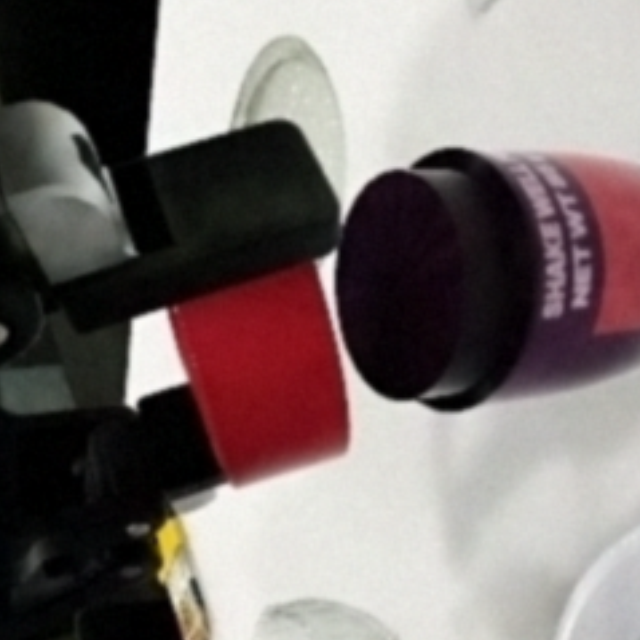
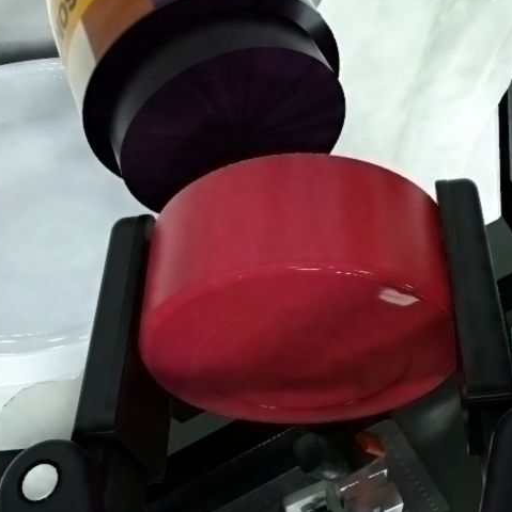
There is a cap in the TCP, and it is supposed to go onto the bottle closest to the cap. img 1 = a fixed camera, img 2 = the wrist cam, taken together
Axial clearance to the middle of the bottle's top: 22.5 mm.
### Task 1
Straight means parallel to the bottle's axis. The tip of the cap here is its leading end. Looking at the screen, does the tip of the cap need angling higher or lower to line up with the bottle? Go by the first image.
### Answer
Lower

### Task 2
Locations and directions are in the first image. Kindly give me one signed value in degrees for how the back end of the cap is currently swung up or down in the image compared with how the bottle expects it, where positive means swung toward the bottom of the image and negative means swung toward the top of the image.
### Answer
+11°

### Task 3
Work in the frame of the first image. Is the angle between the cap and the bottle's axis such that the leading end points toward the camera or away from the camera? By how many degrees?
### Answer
18° toward

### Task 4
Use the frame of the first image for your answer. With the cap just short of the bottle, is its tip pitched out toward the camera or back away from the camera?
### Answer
Out toward the camera

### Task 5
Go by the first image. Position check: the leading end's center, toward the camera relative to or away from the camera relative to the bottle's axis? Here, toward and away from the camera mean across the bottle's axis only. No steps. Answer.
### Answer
Toward
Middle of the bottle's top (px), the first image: (390, 290)
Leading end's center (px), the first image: (301, 316)
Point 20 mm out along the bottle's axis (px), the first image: (297, 297)
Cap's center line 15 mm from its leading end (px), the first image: (216, 341)
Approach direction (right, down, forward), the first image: [0.88, -0.18, 0.44]
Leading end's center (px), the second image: (301, 251)
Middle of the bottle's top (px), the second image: (238, 142)
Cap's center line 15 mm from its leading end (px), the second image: (302, 330)
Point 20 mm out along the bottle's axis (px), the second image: (278, 225)
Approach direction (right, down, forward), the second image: [-0.39, -0.71, 0.59]
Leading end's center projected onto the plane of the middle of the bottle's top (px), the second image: (256, 158)
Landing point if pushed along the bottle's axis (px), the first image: (409, 306)
